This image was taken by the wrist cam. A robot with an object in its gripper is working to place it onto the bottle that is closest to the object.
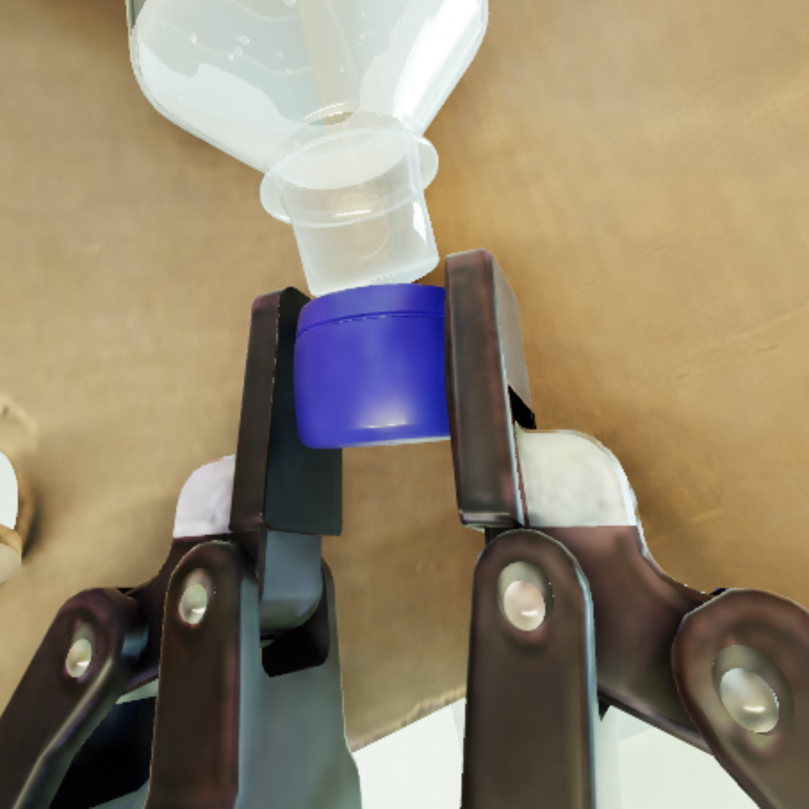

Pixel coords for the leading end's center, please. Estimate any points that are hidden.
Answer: (383, 307)
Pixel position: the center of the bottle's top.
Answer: (374, 276)
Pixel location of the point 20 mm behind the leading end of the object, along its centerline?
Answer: (391, 430)
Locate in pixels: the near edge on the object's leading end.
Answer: (376, 282)
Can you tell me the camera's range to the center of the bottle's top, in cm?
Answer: 9.5 cm
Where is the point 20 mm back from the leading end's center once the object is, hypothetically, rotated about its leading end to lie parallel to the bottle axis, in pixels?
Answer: (413, 427)
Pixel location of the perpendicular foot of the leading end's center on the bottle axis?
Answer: (382, 304)
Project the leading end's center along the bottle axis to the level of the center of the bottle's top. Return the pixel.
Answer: (375, 279)
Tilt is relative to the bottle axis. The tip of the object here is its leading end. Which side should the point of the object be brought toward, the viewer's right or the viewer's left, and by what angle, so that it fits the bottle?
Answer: The viewer's left, 10°
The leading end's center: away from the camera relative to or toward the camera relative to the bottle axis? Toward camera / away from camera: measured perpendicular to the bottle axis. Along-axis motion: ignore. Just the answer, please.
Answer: Away
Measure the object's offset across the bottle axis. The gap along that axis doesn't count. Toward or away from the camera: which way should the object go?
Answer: Toward the camera
